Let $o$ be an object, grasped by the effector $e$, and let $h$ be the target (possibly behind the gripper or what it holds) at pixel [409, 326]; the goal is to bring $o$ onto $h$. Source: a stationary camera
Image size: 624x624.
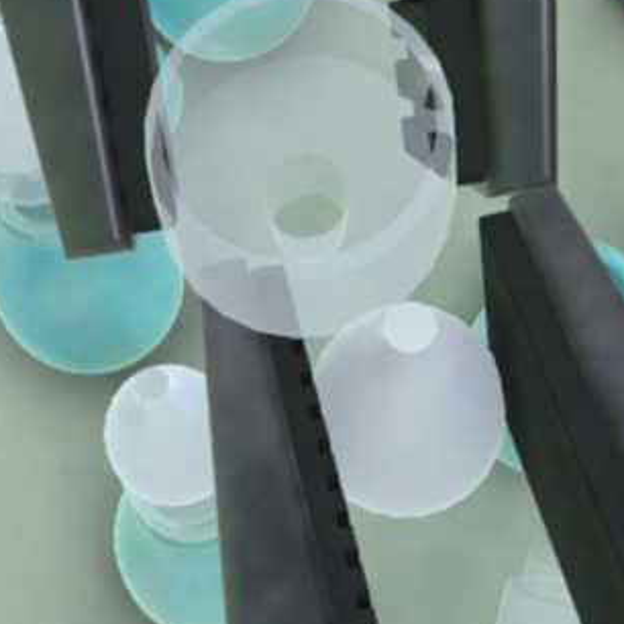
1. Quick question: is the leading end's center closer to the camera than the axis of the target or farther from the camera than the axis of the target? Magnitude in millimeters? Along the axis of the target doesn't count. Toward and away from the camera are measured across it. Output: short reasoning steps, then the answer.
Leading end at (309, 228), target at (409, 326)
Gap along the axis ≈ 20.9 mm
Pushed straight on, it lands at (320, 335)
Its miss has a component of 5.0 px closer to the camera
Scale that way ≈ 11.28 px/mm
Offset = 5.0 / 11.28 = 0.4 mm
Final answer: 0.4 mm closer
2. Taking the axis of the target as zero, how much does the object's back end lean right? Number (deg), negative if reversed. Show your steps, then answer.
Leading end at (309, 228)
10 mm back along its center line: (303, 172)
If it were straight, that would be at (303, 163)
The difference has a component of 0.1 px right
At about 15.24 px/mm, that's 0.1 / 15.24 = 0.0 mm
Its back end leans asin(0.0 / 10) = 0° that way
Final answer: 0
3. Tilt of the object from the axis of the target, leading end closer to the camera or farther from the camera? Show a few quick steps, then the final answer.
If it were straight, the object would be seen about 25° from end-on
It's seen about 21° from end-on
Its back end leans 25 - 21 = 4° closer to the camera, so its leading end points farther from the camera
Final answer: Farther
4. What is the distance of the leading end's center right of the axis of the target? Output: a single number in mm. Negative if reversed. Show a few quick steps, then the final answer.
Leading end at (309, 228), target at (409, 326)
Gap along the axis ≈ 20.9 mm
Pushed straight on, it lands at (320, 335)
Its miss has a component of 89.5 px left
Scale that way ≈ 11.91 px/mm
Offset = 89.5 / 11.91 = 7.5 mm
Final answer: -7.5
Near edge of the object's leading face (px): (310, 264)
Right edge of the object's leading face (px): (347, 227)
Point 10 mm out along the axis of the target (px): (411, 279)
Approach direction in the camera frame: [0.06, 0.18, 0.98]
